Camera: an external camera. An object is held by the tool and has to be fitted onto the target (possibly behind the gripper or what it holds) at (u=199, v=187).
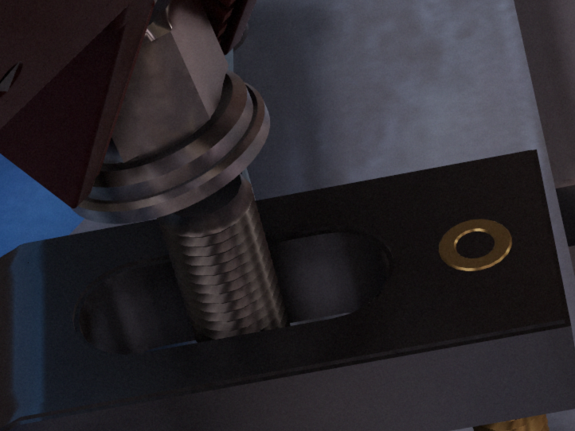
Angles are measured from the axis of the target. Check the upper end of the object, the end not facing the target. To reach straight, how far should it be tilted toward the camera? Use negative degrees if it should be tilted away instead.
10.0°
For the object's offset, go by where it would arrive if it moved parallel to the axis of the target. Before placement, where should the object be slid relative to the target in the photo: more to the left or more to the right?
It should be slid more to the right.
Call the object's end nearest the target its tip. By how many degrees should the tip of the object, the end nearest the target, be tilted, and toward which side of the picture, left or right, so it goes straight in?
6.9° to the left
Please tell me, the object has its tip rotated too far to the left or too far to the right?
Too far to the right.
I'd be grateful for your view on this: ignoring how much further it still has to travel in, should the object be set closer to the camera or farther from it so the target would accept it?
farther
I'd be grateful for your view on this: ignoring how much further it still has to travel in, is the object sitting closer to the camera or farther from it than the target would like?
closer
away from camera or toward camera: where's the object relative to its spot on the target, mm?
toward camera, 1 mm
